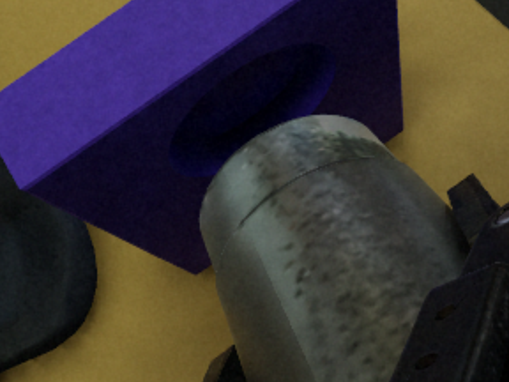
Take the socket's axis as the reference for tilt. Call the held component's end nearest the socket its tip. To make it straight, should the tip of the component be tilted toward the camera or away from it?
The tip should be tilted 18° toward the camera.
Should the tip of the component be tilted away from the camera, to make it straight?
No
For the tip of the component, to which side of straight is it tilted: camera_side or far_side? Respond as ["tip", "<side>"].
["tip", "far_side"]
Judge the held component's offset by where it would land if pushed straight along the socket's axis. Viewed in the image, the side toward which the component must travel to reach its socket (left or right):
Right
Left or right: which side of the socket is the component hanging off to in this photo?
left
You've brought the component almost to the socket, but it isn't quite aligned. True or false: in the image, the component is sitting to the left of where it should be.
True
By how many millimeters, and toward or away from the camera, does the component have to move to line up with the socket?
5.7 mm away from the camera.
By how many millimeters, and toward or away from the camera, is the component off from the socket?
5.7 mm toward the camera.
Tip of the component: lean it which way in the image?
Left
